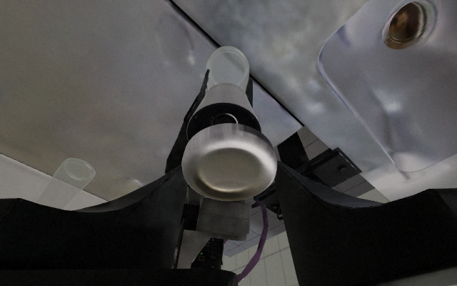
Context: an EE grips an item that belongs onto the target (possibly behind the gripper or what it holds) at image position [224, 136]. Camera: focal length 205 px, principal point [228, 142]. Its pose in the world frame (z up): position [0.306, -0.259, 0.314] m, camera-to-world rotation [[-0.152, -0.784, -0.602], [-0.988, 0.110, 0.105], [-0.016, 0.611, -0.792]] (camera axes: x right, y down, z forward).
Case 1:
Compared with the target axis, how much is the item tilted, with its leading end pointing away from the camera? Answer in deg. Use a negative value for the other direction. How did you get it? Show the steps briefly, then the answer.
If it were straight, the item would be seen about 43° from end-on
It's seen about 44° from end-on
Its rear end leans 44 - 43 = 1° farther from the camera, so its leading end points closer to the camera
Final answer: -1
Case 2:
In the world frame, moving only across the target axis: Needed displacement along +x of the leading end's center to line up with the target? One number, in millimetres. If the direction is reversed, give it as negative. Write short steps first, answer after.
Move right ≈ -4.7 mm, along [-0.19, -0.98, 0.00]
Move farther from the camera ≈ -0.4 mm, along [-0.98, 0.19, 0.00]
x: -4.7 × -0.19 + -0.4 × -0.98 = 1.3 mm
Final answer: +1.3
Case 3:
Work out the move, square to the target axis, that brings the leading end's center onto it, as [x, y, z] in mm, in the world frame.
[1.3, 4.5, 0.0]
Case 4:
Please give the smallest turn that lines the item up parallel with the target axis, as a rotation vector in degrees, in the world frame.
[-1, 1, 0]
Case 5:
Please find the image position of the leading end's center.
[229, 161]
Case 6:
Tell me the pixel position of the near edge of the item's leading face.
[231, 123]
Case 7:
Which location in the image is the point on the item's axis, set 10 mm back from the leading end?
[229, 171]
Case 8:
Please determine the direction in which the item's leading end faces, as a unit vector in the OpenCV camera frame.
[0.00, -0.63, 0.78]
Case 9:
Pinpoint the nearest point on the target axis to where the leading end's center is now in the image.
[222, 160]
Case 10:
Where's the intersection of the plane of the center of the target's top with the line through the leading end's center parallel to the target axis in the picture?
[229, 136]
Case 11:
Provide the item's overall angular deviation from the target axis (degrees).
2
